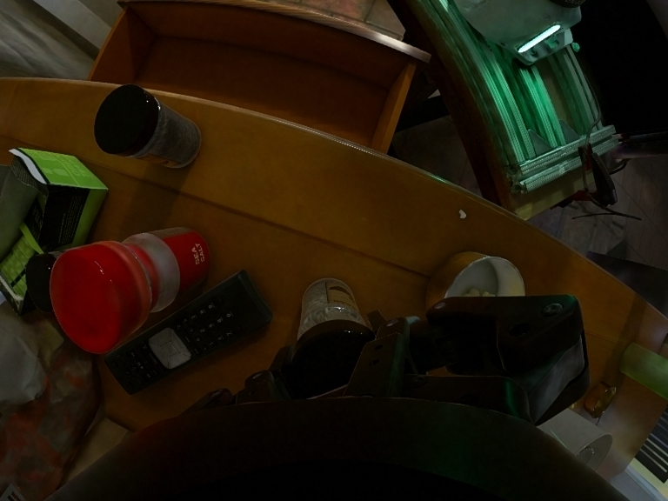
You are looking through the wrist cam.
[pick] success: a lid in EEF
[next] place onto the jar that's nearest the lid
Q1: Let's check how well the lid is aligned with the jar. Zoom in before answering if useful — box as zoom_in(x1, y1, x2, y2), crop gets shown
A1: zoom_in(240, 280, 410, 450)
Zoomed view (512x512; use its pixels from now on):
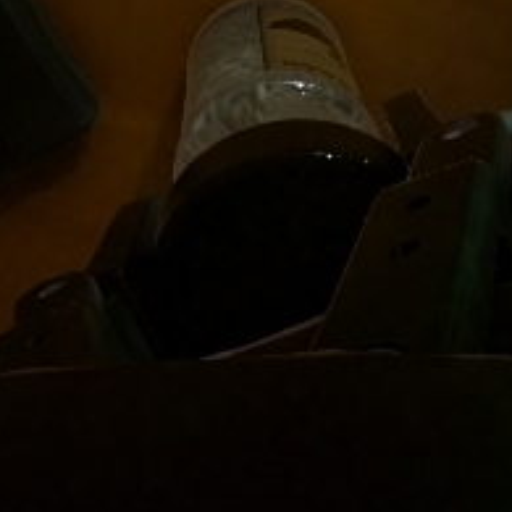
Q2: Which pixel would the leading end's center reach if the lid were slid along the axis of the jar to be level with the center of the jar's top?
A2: (281, 149)
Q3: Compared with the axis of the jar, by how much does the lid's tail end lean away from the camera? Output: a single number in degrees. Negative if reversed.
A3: -1
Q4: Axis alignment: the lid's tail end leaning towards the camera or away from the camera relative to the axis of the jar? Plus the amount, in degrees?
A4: towards, 1°
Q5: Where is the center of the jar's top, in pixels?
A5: (282, 183)
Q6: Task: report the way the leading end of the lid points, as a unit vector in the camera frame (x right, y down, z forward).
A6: [-0.05, -0.14, 0.99]
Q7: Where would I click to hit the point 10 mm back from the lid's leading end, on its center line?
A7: (300, 278)
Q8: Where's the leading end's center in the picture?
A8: (296, 245)
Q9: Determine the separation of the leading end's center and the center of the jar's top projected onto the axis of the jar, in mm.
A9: 38.2 mm
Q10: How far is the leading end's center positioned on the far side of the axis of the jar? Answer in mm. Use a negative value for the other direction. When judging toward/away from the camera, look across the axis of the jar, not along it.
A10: -7.5
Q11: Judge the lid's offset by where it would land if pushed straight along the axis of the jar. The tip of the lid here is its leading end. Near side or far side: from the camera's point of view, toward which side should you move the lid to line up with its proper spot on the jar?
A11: Far side
